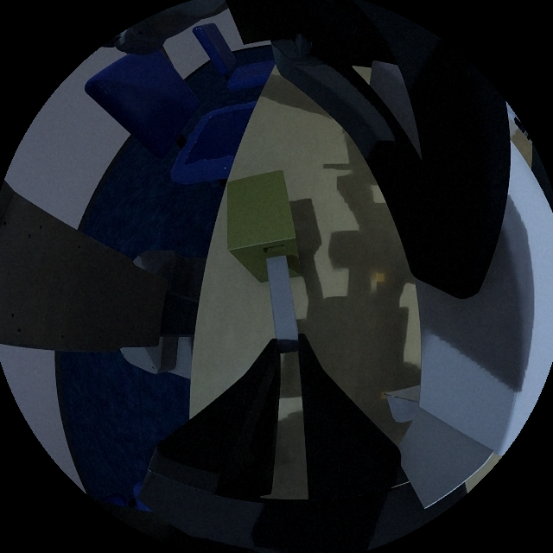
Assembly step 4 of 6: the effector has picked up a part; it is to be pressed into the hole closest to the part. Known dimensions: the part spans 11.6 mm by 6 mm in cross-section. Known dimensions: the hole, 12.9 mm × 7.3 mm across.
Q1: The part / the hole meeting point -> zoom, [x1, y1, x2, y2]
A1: [220, 240, 330, 350]
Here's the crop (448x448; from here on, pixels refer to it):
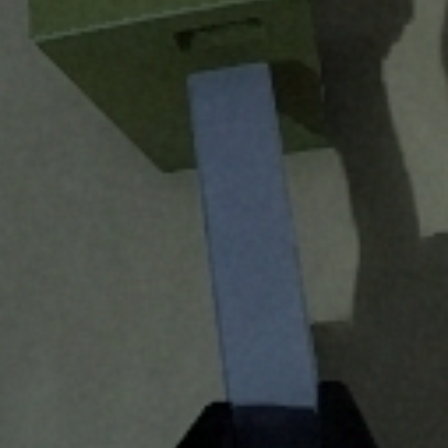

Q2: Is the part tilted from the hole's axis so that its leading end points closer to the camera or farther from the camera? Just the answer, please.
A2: Farther

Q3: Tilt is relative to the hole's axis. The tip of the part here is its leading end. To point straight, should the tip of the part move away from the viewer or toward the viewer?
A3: toward

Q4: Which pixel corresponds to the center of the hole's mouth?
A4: (220, 35)

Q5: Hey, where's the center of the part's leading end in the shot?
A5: (229, 77)

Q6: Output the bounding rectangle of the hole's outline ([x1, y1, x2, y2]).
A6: [170, 16, 267, 52]

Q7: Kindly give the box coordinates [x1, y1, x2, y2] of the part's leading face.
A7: [185, 61, 270, 93]

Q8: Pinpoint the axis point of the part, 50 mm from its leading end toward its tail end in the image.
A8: (279, 434)

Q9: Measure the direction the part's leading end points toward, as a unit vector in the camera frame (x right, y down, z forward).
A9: [-0.12, -0.91, 0.39]

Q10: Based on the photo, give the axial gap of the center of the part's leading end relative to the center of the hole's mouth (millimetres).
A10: 5.6 mm

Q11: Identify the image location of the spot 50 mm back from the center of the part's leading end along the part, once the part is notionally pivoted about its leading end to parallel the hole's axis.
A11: (274, 434)

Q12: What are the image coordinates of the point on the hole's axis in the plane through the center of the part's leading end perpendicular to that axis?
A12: (224, 71)

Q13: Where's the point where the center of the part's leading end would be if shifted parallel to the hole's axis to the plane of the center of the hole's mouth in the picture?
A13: (224, 42)

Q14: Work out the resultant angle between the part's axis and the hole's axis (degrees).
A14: 7°
